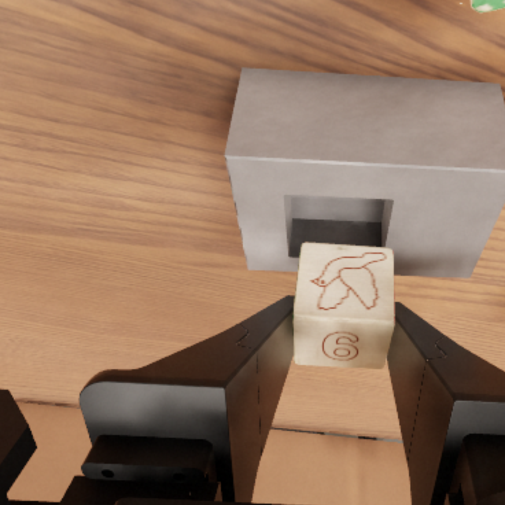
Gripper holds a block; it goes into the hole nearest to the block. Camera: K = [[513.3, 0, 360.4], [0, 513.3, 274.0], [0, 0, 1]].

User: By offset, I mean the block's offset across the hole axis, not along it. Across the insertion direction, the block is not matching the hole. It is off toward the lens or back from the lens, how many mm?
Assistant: Back from the lens, 13 mm.
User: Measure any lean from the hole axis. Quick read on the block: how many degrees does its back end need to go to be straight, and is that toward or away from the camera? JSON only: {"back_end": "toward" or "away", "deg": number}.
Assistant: {"back_end": "away", "deg": 5}
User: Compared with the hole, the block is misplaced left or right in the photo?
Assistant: Right
